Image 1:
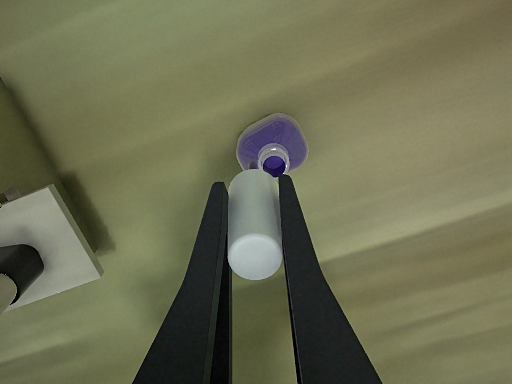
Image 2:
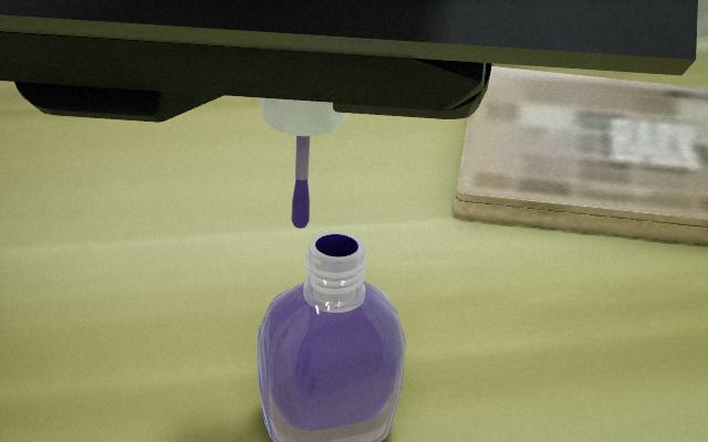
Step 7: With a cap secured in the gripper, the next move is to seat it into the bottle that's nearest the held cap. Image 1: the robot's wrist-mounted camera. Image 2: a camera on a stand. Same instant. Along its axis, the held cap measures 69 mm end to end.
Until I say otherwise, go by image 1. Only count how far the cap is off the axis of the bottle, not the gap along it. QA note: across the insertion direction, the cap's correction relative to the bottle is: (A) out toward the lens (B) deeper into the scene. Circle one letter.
B

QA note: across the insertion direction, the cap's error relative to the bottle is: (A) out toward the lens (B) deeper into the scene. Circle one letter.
A

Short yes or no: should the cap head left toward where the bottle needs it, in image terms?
No

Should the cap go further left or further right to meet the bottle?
right

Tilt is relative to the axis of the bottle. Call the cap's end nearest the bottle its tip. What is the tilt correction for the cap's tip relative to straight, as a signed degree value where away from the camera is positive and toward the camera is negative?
+4.7°

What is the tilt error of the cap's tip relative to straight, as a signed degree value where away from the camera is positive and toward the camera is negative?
-4.7°
